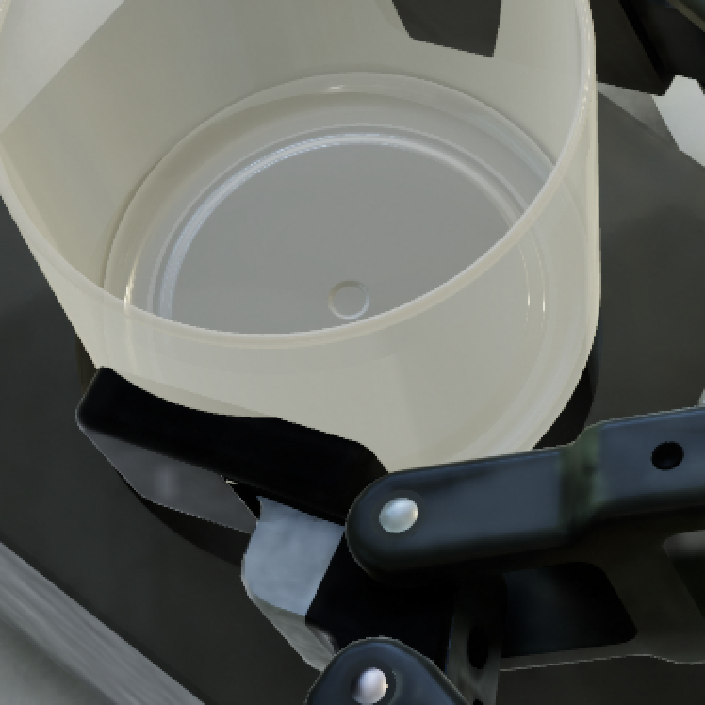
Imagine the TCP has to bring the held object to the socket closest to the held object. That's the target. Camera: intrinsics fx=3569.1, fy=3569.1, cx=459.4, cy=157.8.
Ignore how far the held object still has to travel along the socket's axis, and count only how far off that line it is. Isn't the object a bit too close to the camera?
Yes
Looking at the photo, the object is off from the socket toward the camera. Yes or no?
Yes
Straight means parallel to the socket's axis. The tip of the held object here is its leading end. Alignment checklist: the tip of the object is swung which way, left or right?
right
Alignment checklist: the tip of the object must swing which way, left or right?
left
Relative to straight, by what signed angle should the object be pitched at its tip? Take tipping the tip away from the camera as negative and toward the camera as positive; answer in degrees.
-4°
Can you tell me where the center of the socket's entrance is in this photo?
(339, 330)
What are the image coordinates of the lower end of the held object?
(350, 305)
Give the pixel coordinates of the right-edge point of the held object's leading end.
(591, 280)
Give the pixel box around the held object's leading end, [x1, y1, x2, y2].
[111, 94, 591, 531]
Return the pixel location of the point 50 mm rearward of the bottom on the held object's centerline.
(296, 106)
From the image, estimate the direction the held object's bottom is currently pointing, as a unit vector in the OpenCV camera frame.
[0.09, 0.46, 0.88]
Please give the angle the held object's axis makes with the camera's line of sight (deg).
26°
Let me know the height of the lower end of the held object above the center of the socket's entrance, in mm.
15.6 mm
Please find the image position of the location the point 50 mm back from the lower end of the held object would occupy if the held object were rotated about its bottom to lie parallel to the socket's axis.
(340, 133)
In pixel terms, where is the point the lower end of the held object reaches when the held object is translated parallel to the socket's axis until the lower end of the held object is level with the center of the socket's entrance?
(353, 352)
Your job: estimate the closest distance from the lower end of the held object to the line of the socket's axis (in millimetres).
3.3 mm
